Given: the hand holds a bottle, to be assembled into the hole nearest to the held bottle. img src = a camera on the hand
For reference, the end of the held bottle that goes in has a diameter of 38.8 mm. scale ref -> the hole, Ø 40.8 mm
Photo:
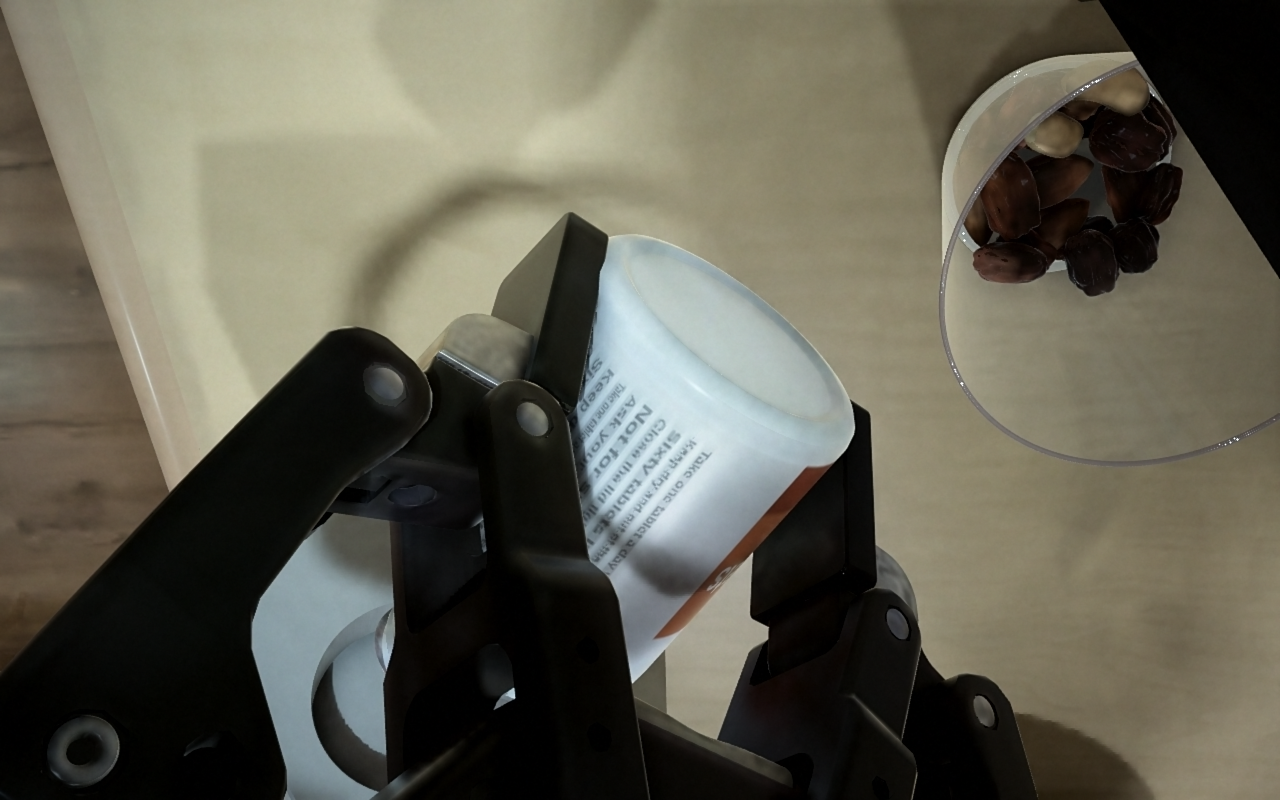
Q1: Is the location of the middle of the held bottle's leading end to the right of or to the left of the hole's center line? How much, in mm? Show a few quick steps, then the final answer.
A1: Leading end at (465, 670), hole at (414, 693)
Gap along the axis ≈ 20.7 mm
Pushed straight in, it lands at (452, 704)
Its miss has a component of 39.8 px to the right
Scale that way ≈ 4.86 px/mm
Offset = 39.8 / 4.86 = 8.2 mm
Answer: 8.2 mm right

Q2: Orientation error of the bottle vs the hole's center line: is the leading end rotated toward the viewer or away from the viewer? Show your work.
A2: Leading end at (465, 670)
50 mm back along its center line: (607, 490)
If it were straight, that would be at (507, 558)
The difference has a component of 114.8 px away from the viewer
At about 5.42 px/mm, that's 114.8 / 5.42 = 21.2 mm
Its rear end leans asin(21.2 / 50) = 25° that way, so its leading end points toward the viewer
Answer: toward
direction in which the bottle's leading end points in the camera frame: [-0.56, 0.72, 0.41]
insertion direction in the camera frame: [-0.26, 0.55, 0.79]
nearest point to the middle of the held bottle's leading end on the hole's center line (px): (424, 657)
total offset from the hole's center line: 8.2 mm
